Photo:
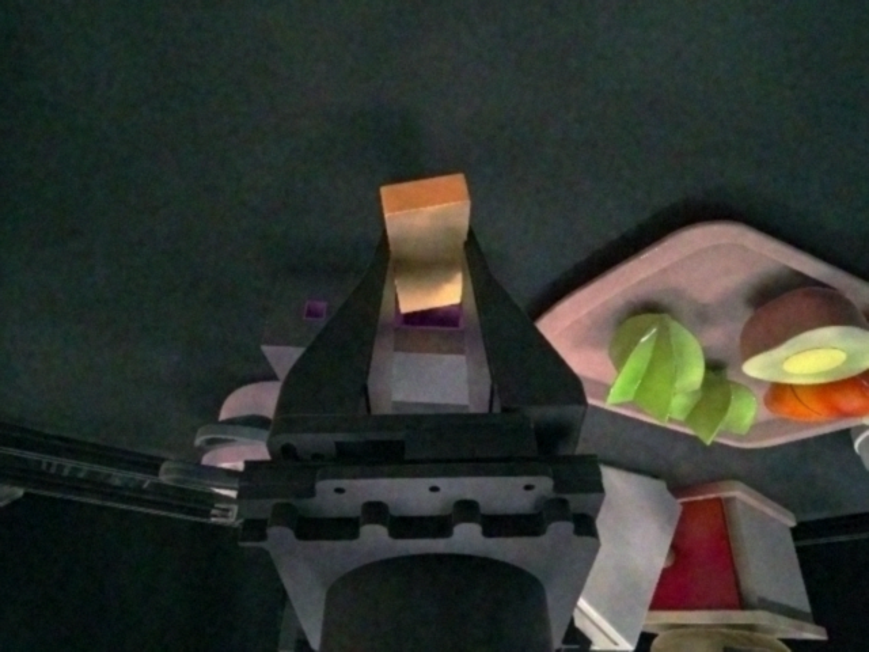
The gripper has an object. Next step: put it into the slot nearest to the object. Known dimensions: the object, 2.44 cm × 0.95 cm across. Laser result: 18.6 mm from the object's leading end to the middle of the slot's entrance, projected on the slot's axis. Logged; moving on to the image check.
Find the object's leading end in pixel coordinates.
(428, 297)

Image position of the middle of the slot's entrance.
(430, 315)

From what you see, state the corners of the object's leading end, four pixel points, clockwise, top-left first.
(397, 292), (455, 281), (460, 303), (401, 313)

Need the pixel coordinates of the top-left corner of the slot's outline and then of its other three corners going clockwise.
(402, 303), (460, 306), (459, 327), (399, 324)

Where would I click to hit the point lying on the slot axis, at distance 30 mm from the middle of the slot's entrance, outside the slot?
(428, 275)

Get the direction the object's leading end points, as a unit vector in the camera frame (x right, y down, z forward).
[0.00, 0.34, 0.94]

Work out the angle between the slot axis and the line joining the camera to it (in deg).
32.0

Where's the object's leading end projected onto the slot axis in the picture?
(429, 291)

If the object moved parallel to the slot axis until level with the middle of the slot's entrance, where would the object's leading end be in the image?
(429, 321)

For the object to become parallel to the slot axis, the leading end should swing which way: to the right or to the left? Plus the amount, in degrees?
0.3° right

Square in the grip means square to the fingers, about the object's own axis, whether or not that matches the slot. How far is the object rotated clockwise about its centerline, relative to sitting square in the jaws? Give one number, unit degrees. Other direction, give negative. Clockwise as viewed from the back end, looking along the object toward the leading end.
-9.9

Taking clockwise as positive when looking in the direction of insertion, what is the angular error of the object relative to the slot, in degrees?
-14.4°

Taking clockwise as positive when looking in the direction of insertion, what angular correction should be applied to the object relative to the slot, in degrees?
14.4°

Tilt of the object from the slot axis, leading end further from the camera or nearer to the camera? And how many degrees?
10.8° further

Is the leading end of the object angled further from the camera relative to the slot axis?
Yes

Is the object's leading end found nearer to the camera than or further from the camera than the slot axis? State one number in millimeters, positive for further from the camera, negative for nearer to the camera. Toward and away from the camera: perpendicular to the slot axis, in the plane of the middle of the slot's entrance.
-3

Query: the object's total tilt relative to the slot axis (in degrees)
10.8
